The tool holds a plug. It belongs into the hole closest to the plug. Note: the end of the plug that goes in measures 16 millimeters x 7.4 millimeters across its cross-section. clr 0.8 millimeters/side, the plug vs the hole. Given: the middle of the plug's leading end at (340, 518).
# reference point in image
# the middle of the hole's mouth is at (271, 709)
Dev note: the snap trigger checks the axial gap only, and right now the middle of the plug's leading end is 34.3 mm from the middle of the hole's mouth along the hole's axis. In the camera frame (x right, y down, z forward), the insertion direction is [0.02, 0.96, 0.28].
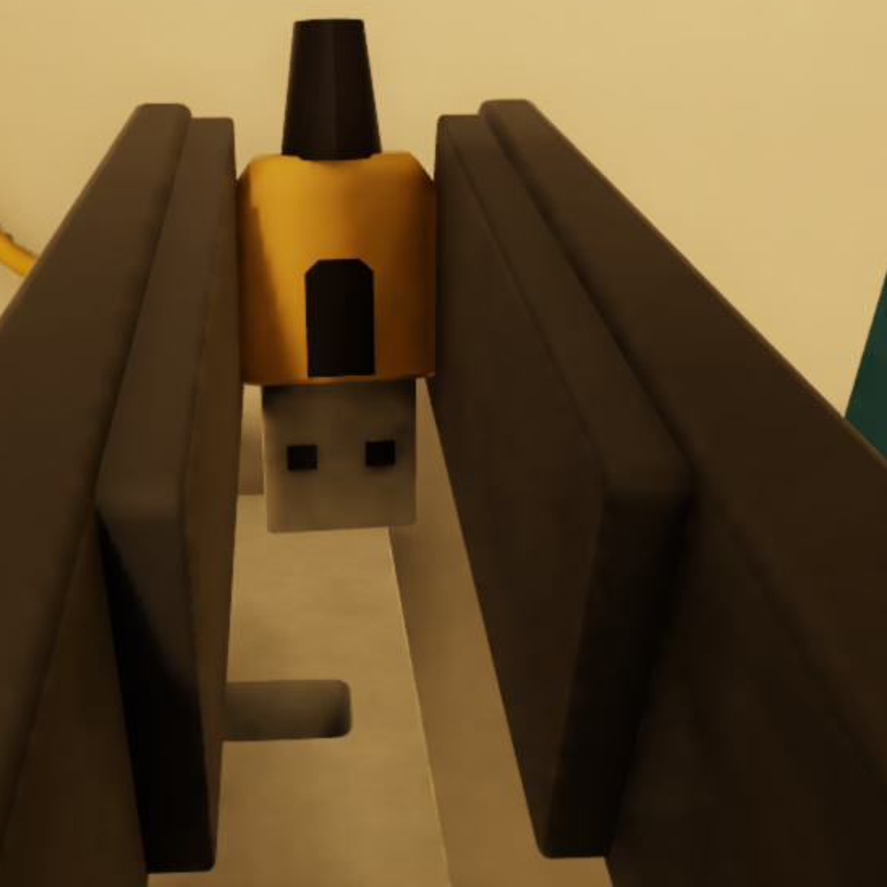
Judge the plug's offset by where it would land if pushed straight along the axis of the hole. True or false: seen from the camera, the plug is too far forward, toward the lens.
True

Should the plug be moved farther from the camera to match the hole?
Yes

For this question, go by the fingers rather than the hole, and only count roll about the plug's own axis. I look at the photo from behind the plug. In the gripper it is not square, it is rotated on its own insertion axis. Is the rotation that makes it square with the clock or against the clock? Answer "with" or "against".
with

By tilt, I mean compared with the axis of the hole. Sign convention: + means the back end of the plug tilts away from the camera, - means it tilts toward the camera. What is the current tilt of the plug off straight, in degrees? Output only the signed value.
+6

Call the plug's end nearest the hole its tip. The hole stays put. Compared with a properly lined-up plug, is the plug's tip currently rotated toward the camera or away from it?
The tip is rotated 6° toward the camera.

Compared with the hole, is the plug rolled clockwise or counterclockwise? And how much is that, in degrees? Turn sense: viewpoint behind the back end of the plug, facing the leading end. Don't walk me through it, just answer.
3° counterclockwise

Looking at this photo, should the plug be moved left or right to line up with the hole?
It should be moved left.

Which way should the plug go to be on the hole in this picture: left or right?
left

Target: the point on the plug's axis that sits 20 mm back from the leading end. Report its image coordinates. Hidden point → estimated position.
(334, 275)

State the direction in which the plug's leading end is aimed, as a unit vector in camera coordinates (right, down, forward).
[0.03, 0.99, 0.17]

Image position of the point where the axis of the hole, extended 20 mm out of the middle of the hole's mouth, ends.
(265, 548)

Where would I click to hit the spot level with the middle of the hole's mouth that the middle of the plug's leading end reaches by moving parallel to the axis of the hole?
(343, 852)
